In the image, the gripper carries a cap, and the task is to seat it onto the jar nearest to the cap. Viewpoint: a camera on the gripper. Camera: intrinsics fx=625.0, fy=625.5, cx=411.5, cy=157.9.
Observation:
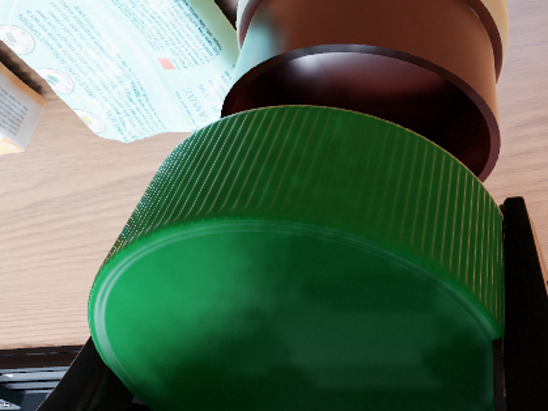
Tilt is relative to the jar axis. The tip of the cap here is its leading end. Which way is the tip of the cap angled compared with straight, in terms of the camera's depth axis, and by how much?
Away from the camera, 14°

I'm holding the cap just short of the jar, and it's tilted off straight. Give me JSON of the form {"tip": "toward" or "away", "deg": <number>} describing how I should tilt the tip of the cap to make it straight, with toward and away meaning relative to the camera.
{"tip": "toward", "deg": 14}

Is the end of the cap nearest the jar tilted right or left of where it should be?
right

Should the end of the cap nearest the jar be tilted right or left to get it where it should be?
left
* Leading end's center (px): [329, 255]
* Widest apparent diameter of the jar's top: 280 px
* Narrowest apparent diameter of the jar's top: 172 px
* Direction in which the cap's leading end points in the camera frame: [0.09, -0.62, 0.78]
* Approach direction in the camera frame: [0.05, -0.80, 0.59]
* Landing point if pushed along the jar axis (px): [344, 145]
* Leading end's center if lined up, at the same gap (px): [348, 256]
